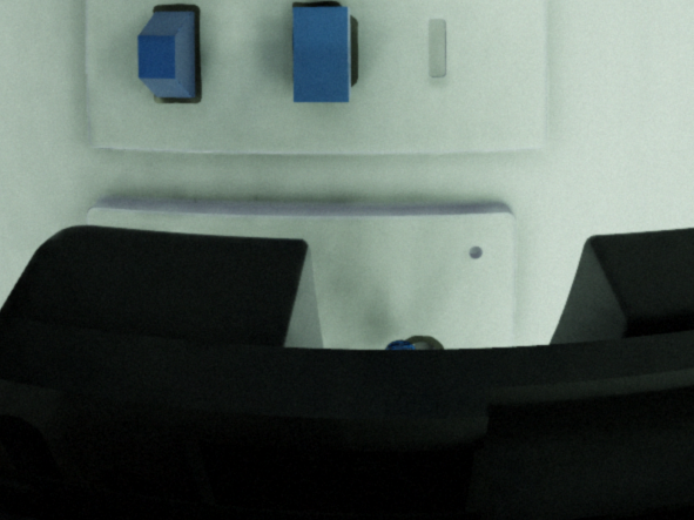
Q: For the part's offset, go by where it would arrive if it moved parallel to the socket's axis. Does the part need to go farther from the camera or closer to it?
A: Farther from the camera, by 5.3 mm.
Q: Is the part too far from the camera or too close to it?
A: Too close to the camera, by 5.3 mm.
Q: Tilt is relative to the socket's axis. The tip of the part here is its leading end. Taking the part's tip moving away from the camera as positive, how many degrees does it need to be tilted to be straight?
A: -12°
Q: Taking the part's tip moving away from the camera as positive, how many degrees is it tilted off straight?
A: 12°
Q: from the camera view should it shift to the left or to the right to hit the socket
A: to the right
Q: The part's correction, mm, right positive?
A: 5.2 mm
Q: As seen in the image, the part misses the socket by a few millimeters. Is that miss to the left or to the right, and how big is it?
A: To the left, 5.2 mm
